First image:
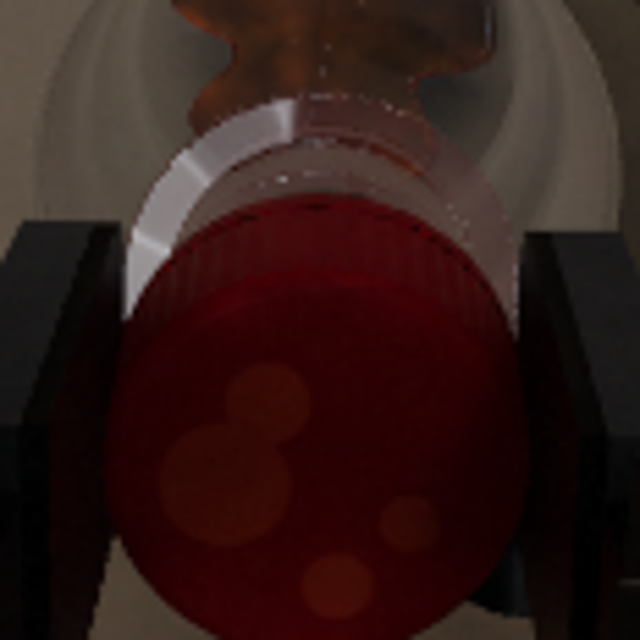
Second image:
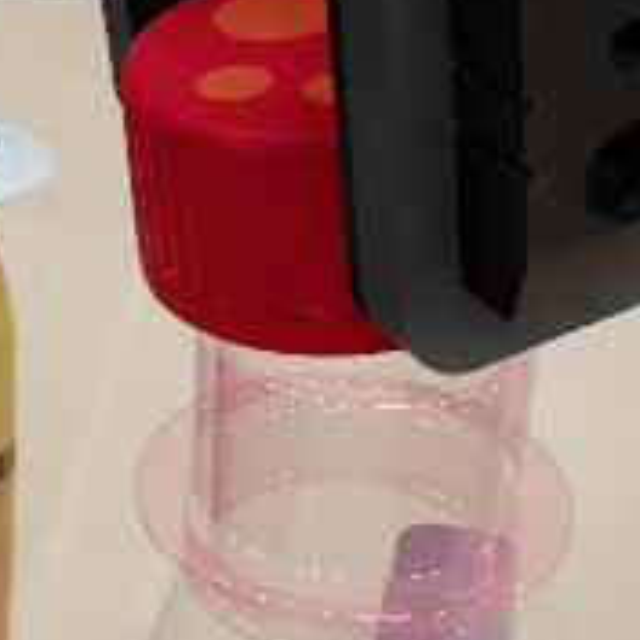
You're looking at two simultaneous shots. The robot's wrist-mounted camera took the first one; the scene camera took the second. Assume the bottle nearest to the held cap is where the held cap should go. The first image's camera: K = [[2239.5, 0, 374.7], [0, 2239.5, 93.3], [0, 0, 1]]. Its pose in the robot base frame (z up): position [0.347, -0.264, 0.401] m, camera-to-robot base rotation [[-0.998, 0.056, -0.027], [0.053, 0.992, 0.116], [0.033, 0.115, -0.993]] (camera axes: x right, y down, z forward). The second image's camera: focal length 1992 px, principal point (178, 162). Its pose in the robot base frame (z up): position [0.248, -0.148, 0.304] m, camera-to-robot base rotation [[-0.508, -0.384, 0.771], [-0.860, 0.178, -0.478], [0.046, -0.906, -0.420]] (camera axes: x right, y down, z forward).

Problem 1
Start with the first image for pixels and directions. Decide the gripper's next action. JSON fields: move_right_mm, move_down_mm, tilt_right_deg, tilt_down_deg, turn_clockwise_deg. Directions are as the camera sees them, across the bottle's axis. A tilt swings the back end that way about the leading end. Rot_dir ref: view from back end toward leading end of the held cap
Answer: {"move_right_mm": 0.1, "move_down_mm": -2.3, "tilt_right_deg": 0, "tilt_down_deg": -10, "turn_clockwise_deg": 0}
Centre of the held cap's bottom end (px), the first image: (318, 381)
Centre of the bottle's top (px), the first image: (319, 331)
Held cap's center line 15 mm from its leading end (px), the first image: (318, 472)
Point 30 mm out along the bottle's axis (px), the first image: (323, 437)
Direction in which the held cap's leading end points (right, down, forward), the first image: [-0.02, -0.28, 0.96]
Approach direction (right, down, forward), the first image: [-0.03, -0.11, 0.99]
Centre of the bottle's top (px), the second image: (366, 315)
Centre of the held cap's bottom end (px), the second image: (346, 240)
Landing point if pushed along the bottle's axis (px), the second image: (339, 320)
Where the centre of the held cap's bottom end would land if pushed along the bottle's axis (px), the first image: (317, 361)
